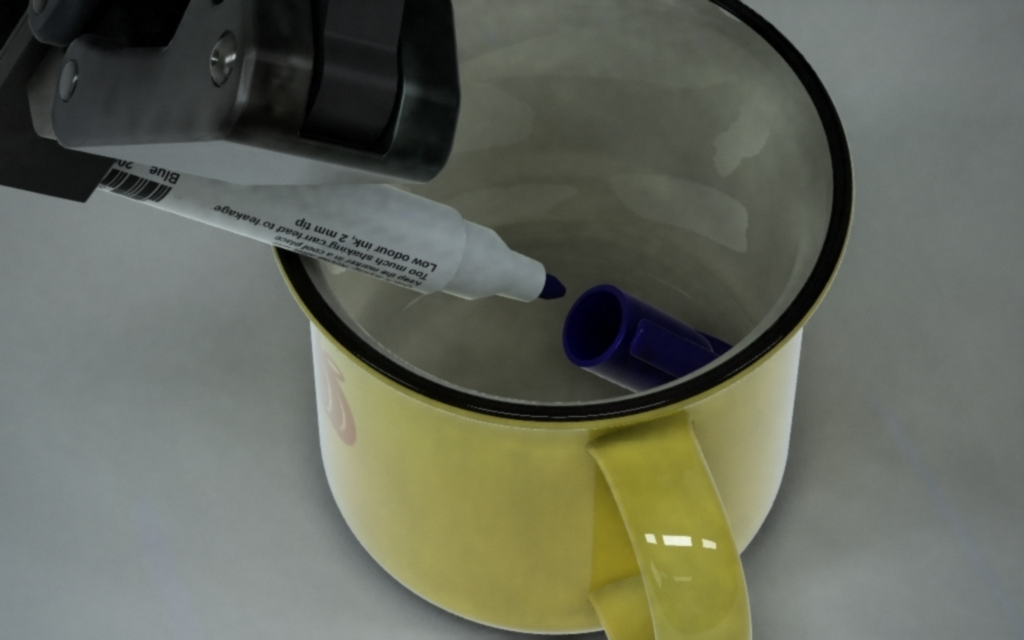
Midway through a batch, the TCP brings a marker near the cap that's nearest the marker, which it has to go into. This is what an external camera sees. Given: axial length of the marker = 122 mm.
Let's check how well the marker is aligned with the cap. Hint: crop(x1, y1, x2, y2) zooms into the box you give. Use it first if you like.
crop(420, 160, 720, 460)
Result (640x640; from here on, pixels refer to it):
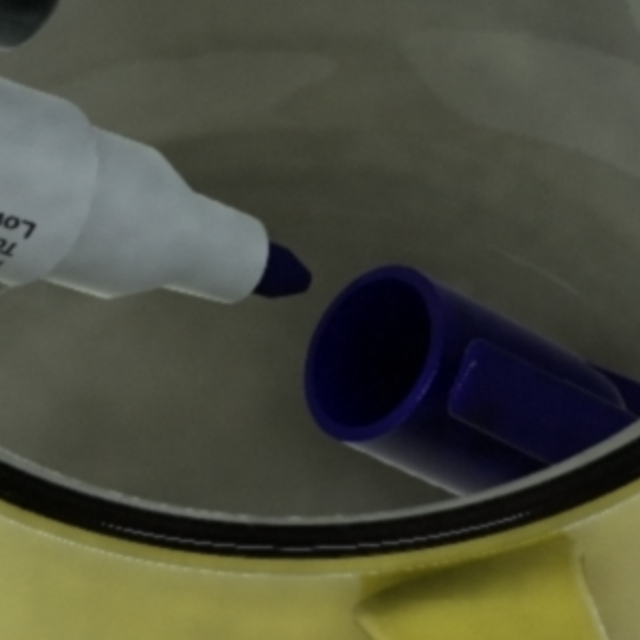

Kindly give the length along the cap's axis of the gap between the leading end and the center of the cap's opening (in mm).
16

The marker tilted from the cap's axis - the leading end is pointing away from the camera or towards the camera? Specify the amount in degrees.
3.0° towards

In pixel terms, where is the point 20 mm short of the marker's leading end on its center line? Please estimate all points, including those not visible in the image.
x=118, y=219

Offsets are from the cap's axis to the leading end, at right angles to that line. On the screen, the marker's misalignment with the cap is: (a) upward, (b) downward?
(a) upward

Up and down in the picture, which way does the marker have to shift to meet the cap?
Down

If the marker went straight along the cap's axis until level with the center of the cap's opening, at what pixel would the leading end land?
x=434, y=345

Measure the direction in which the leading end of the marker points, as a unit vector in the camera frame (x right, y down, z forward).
[0.75, 0.24, 0.61]

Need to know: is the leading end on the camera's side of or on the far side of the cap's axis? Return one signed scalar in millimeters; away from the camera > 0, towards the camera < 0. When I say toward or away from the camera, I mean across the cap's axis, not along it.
-6

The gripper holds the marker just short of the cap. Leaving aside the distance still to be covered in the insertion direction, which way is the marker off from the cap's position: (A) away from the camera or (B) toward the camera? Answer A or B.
B

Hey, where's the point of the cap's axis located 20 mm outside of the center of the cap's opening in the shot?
x=208, y=273

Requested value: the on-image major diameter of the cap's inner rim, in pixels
158

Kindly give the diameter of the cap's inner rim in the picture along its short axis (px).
106

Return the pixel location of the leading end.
x=308, y=282

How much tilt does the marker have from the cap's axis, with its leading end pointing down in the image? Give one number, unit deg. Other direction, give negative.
-6.1

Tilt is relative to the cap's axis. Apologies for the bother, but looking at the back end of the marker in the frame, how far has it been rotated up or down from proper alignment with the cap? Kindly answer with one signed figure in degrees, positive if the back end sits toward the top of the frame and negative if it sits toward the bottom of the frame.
-6.1°

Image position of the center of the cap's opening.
x=371, y=352
